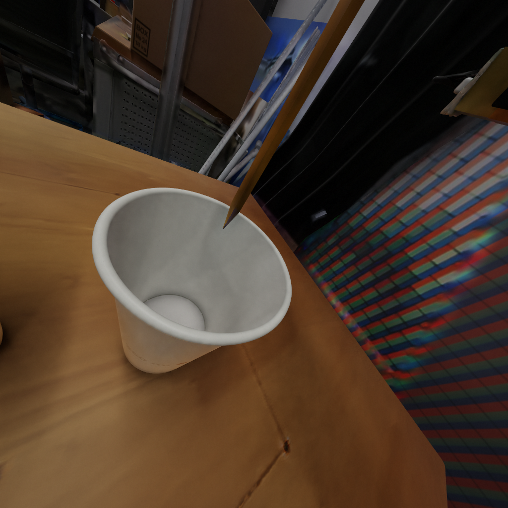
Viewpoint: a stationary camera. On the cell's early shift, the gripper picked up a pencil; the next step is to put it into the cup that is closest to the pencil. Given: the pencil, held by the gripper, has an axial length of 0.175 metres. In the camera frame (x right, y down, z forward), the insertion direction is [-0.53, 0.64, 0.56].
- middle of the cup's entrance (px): [220, 244]
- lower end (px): [223, 228]
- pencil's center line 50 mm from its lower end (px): [278, 130]
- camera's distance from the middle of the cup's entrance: 8.3 cm
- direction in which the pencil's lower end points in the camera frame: [-0.52, 0.65, 0.56]
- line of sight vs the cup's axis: 52.1°
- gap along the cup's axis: 1.2 mm
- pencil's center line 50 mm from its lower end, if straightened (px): [279, 131]
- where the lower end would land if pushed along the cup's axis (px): [222, 229]
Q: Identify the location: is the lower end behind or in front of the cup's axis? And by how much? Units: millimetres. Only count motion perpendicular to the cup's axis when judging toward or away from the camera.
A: behind, 12.5 mm
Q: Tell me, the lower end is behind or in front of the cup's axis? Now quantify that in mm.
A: behind, 12.5 mm
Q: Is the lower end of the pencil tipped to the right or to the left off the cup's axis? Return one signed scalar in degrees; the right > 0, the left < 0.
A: +0.6
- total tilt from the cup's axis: 0.6°
